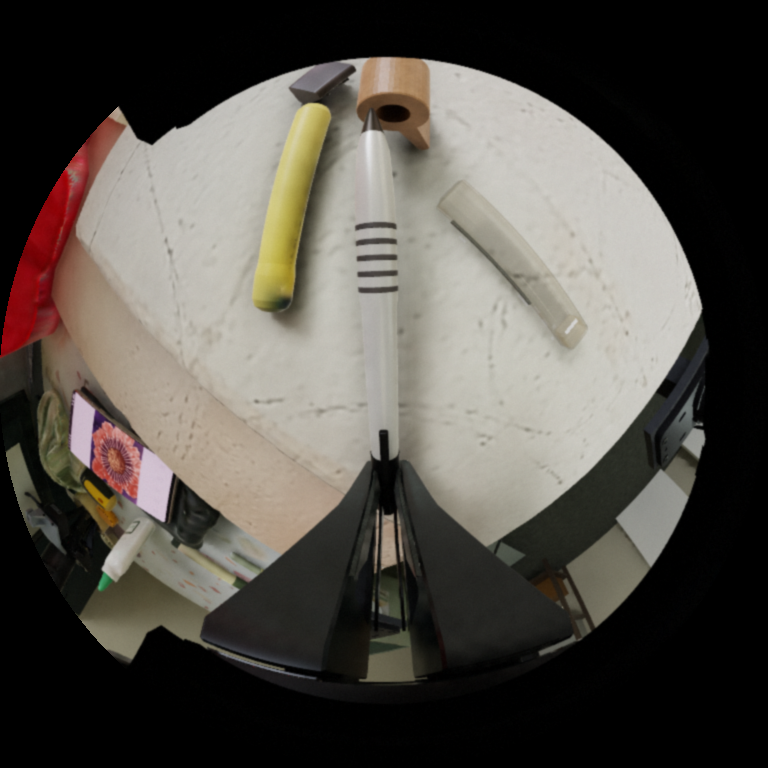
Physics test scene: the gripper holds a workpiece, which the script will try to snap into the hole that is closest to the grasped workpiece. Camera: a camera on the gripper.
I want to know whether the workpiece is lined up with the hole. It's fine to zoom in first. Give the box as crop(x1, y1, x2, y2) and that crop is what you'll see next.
crop(300, 40, 470, 210)
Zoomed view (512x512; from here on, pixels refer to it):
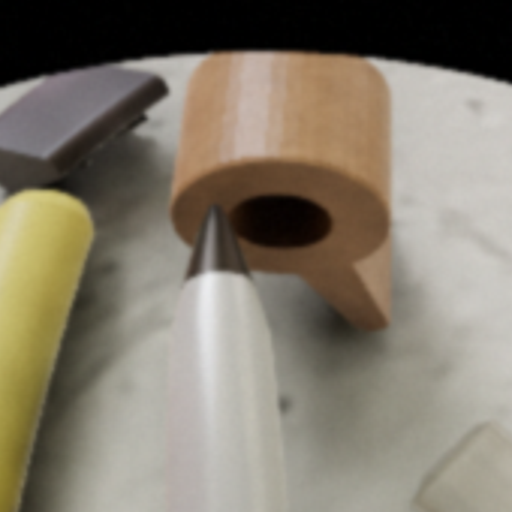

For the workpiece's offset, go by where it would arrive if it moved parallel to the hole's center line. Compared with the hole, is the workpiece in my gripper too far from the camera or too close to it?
It's too close to the camera.

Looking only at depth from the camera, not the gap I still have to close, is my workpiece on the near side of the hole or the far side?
It's on the near side.

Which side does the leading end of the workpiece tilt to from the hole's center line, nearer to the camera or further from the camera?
nearer

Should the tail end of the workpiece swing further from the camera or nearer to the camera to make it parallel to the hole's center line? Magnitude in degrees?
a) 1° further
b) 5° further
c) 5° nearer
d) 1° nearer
c

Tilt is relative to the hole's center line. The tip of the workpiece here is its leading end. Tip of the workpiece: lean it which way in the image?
Right

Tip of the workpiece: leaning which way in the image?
Left

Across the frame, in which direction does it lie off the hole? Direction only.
left

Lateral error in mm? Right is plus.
-6.0 mm
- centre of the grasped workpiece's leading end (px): x=215, y=204
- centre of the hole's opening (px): x=280, y=222
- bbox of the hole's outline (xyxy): [228, 194, 333, 248]
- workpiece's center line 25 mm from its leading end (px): x=223, y=434
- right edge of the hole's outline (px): x=332, y=227
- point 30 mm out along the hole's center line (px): x=264, y=482
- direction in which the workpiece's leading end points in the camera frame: [-0.03, -0.90, -0.43]
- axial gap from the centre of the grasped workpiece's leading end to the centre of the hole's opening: 1.6 mm
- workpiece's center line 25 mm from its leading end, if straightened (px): x=195, y=426
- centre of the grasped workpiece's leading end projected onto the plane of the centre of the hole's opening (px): x=216, y=192
